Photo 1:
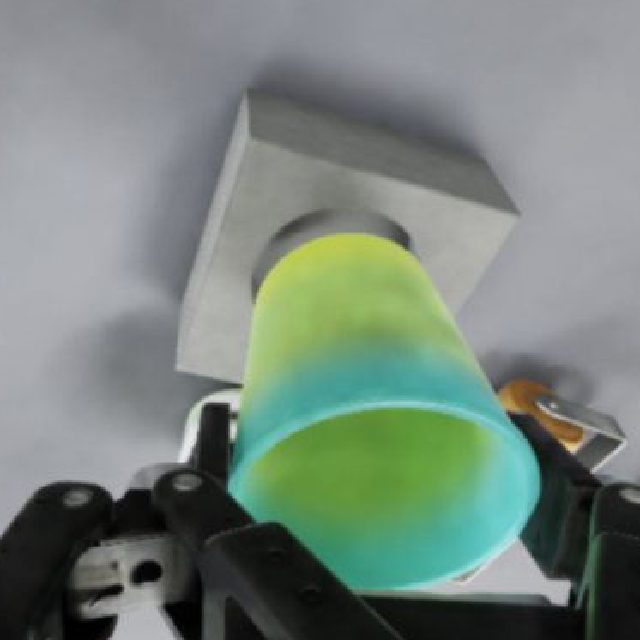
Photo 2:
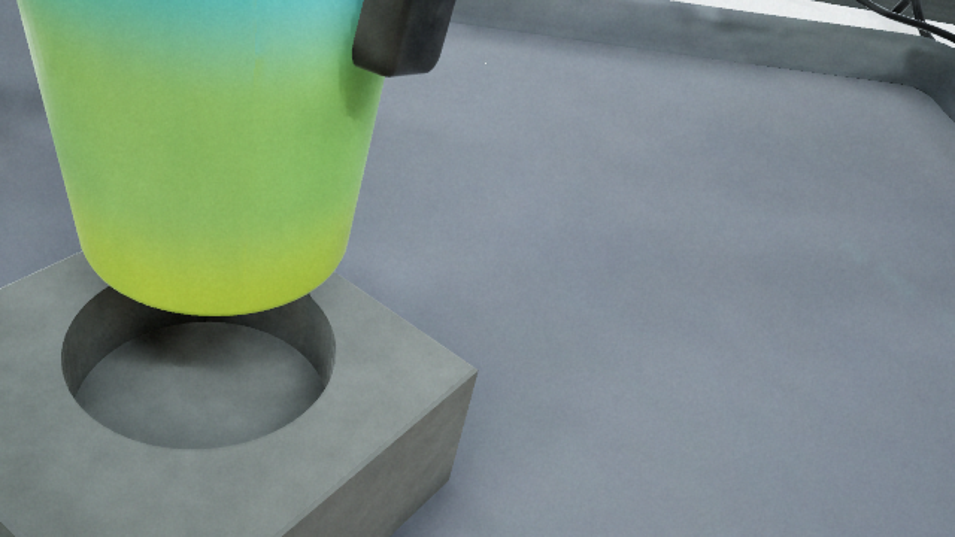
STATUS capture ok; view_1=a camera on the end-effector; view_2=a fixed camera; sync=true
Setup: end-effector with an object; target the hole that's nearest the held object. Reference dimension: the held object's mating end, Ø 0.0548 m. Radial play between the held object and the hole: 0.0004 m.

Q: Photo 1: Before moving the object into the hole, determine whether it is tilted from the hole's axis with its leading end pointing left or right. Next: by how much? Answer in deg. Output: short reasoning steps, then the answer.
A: Leading end at (341, 308)
50 mm back along its center line: (362, 428)
If it were straight, that would be at (366, 429)
The difference has a component of 3.8 px left
At about 4.23 px/mm, that's 3.8 / 4.23 = 0.9 mm
Its back end leans asin(0.9 / 50) = 1° that way, so its leading end points right
Answer: Right, 1°
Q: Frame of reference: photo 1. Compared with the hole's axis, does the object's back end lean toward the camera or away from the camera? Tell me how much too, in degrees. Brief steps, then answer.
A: Leading end at (341, 308)
50 mm back along its center line: (362, 428)
If it were straight, that would be at (366, 429)
The difference has a component of 1.8 px toward the camera
At about 2.86 px/mm, that's 1.8 / 2.86 = 0.6 mm
Its back end leans asin(0.6 / 50) = 1° that way, so its leading end points away from the camera
Answer: Toward, 1°
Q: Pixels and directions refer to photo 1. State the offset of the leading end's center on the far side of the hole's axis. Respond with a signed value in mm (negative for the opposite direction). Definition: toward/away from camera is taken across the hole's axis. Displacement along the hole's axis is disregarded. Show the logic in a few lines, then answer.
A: Photo 1: leading end at (341, 308), hole at (335, 284)
Photo 2: leading end at (219, 236), hole at (204, 344)
Let g be the gap along the axis, d the offset away from photo 1's camera, and s the offset to the right in photo 1
s ≈ 0.6 mm
In photo 1 it looks 7.2 mm out along the axis: 0.57 g + 0.82 d = 7.2
In photo 2 it looks 21.8 mm out along the axis: 0.7 g - 0.68 d - 0.22 s = 21.8
Solving: g = 23.8 mm, d = -7.8 mm
Answer: -7.8
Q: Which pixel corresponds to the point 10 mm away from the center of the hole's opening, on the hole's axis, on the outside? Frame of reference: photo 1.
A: (338, 302)
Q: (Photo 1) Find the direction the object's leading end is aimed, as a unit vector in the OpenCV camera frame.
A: [0.03, -0.68, 0.73]
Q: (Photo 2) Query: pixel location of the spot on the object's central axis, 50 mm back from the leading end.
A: (216, 1)
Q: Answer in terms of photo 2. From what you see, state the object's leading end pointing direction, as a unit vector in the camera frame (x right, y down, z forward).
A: [-0.17, 0.77, 0.62]
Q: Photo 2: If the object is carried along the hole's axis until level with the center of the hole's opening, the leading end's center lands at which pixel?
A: (218, 321)
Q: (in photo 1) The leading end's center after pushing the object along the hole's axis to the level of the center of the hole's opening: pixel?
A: (332, 264)
